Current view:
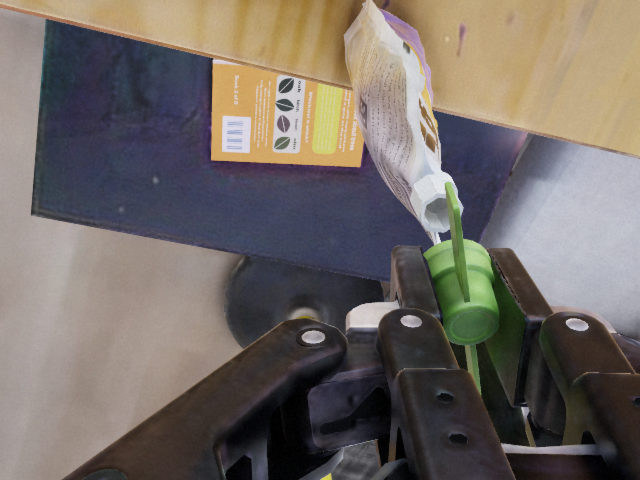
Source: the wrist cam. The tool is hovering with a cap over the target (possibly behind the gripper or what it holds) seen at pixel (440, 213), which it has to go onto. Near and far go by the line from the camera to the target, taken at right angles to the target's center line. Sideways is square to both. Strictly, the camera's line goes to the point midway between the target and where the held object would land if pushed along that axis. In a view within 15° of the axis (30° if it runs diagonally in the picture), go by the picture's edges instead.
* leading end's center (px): [452, 266]
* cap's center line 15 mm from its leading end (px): [466, 310]
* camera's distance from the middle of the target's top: 19.0 cm
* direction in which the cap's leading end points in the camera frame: [-0.07, -0.63, 0.77]
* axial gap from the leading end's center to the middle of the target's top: 25.2 mm
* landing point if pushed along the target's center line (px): [429, 217]
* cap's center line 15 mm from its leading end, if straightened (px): [468, 302]

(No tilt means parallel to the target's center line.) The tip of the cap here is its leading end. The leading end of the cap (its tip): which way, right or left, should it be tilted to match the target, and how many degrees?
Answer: Left, 4°

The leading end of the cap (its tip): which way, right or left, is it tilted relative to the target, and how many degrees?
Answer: Right, 4°

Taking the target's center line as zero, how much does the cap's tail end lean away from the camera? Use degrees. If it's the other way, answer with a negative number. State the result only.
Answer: 8

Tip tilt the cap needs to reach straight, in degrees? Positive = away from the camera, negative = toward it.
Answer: +8°

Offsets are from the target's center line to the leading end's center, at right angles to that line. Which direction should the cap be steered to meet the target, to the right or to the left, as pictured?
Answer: It should be steered to the right.

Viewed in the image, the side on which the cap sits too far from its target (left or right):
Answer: Left
